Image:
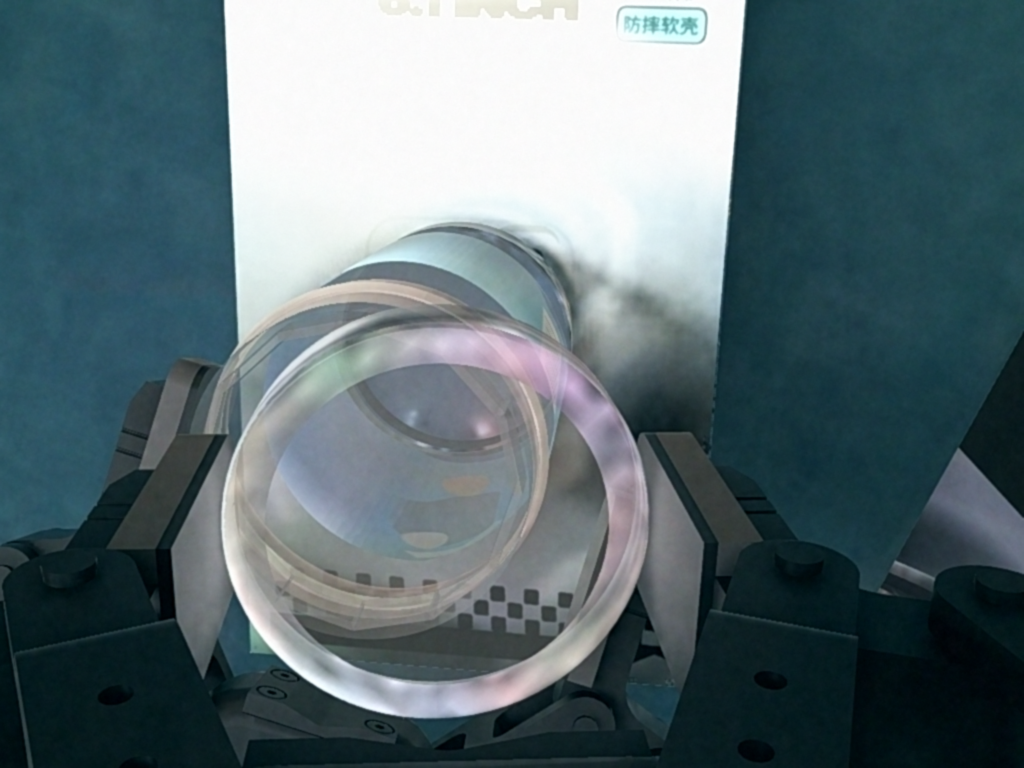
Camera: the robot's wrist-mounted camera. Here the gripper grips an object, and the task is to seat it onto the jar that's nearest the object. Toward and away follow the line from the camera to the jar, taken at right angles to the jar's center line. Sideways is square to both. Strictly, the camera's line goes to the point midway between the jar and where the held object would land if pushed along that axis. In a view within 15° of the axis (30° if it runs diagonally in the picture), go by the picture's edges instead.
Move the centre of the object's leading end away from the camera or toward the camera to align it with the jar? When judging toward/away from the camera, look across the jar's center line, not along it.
away
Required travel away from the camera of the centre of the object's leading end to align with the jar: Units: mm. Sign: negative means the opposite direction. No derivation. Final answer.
7.2
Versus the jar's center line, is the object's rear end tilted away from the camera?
no
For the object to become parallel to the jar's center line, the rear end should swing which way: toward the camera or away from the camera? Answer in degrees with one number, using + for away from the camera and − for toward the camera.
5.8
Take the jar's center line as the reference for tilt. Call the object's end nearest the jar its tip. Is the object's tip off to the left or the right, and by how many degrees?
The left, 8.9°
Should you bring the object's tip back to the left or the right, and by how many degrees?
The right, 8.9°
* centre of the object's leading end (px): (438, 501)
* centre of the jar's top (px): (355, 476)
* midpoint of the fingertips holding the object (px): (438, 506)
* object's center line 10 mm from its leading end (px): (439, 528)
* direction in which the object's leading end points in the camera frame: [-0.09, -0.25, 0.96]
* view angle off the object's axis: 20.7°
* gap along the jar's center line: 9.7 mm
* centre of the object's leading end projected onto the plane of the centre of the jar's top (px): (449, 477)
